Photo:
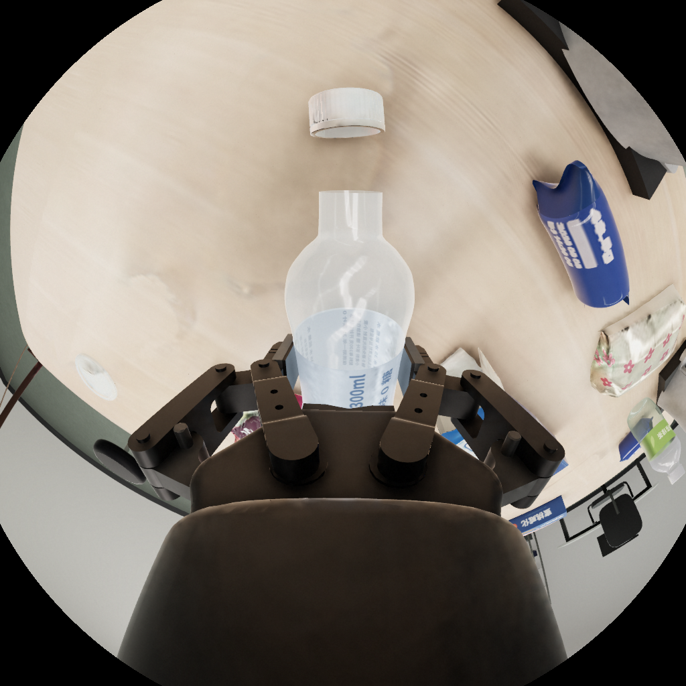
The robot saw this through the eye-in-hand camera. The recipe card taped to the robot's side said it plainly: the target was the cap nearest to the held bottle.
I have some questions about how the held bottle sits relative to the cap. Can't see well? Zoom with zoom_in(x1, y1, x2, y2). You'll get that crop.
zoom_in(150, 50, 490, 390)
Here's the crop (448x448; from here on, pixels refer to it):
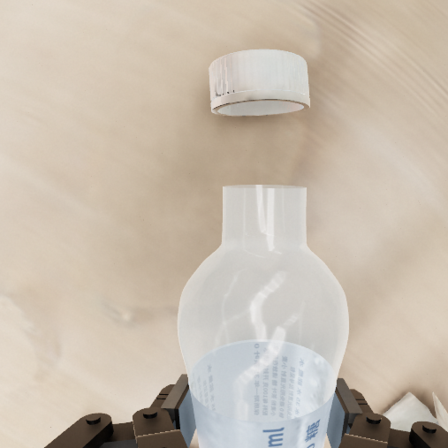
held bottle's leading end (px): (264, 186)
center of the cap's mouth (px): (260, 108)
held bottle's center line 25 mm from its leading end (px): (263, 261)
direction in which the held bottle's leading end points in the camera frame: [0.00, -0.82, -0.57]
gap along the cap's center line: 26.9 mm
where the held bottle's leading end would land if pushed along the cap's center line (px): (259, 103)
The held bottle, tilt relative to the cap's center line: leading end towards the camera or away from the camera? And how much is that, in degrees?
0 degrees
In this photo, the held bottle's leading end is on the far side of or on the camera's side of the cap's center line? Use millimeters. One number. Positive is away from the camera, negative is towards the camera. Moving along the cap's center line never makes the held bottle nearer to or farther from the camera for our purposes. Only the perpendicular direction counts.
-8.9
